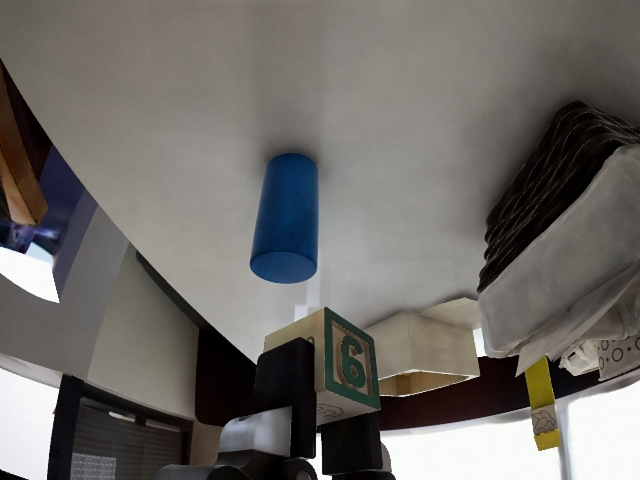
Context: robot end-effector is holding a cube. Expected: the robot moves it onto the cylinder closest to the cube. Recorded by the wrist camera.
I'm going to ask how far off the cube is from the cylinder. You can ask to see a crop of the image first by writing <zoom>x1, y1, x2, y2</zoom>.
<zoom>190, 200, 460, 470</zoom>
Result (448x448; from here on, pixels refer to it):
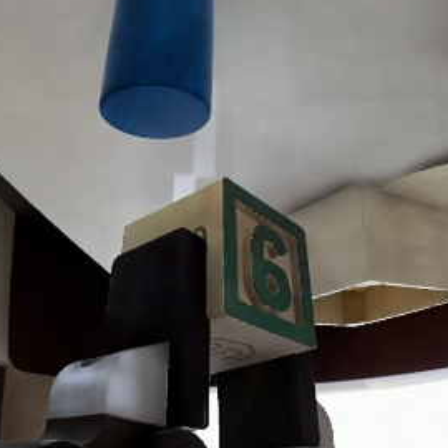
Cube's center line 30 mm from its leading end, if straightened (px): (215, 355)
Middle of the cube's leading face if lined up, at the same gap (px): (147, 224)
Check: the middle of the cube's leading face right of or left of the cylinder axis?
Right
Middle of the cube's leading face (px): (215, 227)
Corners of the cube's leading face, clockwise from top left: (124, 223), (223, 174), (304, 229), (209, 267)
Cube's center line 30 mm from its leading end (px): (215, 350)
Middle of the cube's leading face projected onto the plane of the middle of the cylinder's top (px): (216, 119)
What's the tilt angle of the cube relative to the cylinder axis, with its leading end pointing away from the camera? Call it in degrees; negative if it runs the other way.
+11.8
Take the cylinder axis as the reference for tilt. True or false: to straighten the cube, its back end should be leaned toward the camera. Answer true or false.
false
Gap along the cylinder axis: 29.5 mm
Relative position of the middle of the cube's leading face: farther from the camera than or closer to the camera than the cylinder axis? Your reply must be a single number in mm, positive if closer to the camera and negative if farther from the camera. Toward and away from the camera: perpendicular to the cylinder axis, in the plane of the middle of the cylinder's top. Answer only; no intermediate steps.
-0.7
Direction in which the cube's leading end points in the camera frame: [0.00, -0.67, 0.74]
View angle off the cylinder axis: 59.2 degrees
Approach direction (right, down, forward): [0.00, -0.81, 0.59]
